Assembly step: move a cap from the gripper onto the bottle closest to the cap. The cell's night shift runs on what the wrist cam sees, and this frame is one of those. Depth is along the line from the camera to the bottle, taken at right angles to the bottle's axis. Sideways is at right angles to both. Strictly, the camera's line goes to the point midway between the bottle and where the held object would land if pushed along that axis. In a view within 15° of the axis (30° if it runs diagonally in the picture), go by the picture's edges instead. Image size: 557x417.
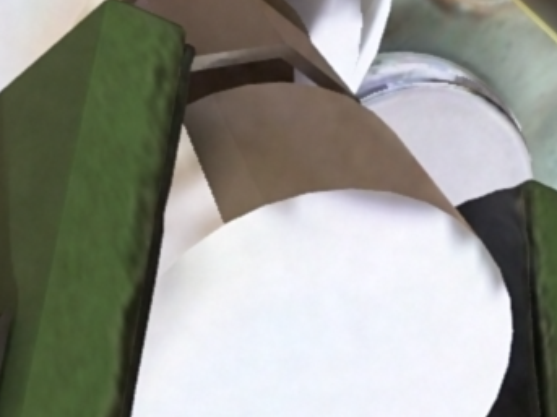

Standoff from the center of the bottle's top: 6 mm
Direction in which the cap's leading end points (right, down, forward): [-0.26, -0.32, 0.91]
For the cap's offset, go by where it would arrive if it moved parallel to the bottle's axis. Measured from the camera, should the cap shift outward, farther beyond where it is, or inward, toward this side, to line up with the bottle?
Inward
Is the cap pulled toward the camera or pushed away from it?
pushed
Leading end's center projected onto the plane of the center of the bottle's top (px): [239, 207]
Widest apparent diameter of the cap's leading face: 358 px
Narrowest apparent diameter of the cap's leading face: 291 px
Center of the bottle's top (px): [235, 171]
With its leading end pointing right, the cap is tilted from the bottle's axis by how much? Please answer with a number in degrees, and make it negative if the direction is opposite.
1.6
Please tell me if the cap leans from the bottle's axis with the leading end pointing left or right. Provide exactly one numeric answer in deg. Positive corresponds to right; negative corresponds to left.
1.6
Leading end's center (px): [257, 243]
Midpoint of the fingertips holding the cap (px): [297, 152]
